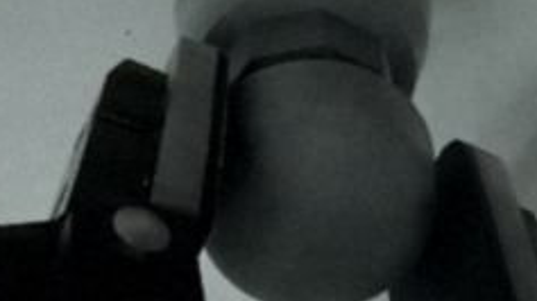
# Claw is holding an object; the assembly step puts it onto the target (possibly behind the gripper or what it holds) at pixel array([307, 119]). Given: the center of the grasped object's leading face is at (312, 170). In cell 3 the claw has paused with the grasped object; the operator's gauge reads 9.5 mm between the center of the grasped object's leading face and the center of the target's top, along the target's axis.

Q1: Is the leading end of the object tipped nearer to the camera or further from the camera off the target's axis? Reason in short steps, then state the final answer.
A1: Leading end at (312, 170)
10 mm back along its center line: (316, 214)
If it were straight, that would be at (314, 228)
The difference has a component of 12.5 px nearer to the camera
At about 6.06 px/mm, that's 12.5 / 6.06 = 2.1 mm
Its tail end leans asin(2.1 / 10) = 12° that way, so its leading end points further from the camera
So: further

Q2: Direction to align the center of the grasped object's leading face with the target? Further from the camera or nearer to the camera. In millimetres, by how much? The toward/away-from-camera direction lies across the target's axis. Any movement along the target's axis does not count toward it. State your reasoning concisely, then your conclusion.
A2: Leading end at (312, 170), target at (307, 119)
Gap along the axis ≈ 9.5 mm
Pushed straight on, it lands at (309, 120)
Its miss has a component of 1.6 px further from the camera
Scale that way ≈ 5.74 px/mm
Offset = 1.6 / 5.74 = 0.3 mm
So: nearer, 0.3 mm

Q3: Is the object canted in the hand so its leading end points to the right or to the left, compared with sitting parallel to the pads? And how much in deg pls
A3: 0°

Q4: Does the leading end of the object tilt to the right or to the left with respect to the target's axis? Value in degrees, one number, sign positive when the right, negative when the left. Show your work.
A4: Leading end at (312, 170)
10 mm back along its center line: (316, 214)
If it were straight, that would be at (314, 228)
The difference has a component of 2.1 px to the right
At about 8.43 px/mm, that's 2.1 / 8.43 = 0.2 mm
Its tail end leans asin(0.2 / 10) = 1° that way, so its leading end points to the left
So: -1
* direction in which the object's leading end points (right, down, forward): [-0.04, -0.35, 0.94]
